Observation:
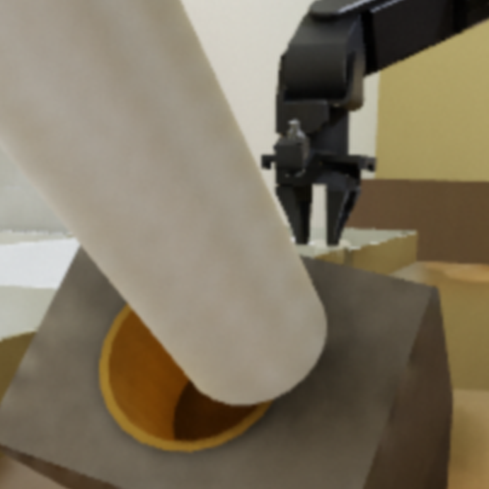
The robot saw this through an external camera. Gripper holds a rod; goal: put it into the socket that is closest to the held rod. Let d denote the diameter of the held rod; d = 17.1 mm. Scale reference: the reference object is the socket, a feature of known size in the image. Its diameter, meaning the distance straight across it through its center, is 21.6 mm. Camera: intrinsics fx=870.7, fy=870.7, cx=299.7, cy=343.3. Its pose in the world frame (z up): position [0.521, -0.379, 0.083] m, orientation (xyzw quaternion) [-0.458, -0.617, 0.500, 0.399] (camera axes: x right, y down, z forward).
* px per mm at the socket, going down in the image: 7.7
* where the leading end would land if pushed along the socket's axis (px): (263, 352)
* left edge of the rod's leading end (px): (182, 344)
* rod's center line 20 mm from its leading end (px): (187, 231)
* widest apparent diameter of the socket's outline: 182 px
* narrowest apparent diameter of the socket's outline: 157 px
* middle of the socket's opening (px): (193, 355)
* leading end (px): (253, 336)
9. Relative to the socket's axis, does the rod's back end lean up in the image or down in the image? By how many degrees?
6° up
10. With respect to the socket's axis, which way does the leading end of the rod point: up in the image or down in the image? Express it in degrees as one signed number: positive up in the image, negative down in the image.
-6
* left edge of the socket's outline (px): (108, 362)
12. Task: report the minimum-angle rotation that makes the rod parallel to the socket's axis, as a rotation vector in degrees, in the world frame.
[-3, 6, 4]
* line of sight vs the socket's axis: 29°
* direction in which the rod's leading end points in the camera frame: [0.26, 0.49, 0.83]
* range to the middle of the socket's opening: 10.5 cm
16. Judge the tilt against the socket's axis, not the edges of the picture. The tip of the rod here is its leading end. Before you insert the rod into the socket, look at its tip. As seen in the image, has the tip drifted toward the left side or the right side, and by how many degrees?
The right side, 4 degrees
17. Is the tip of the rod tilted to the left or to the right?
The tip is tilted to the right.
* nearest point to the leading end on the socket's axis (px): (179, 338)
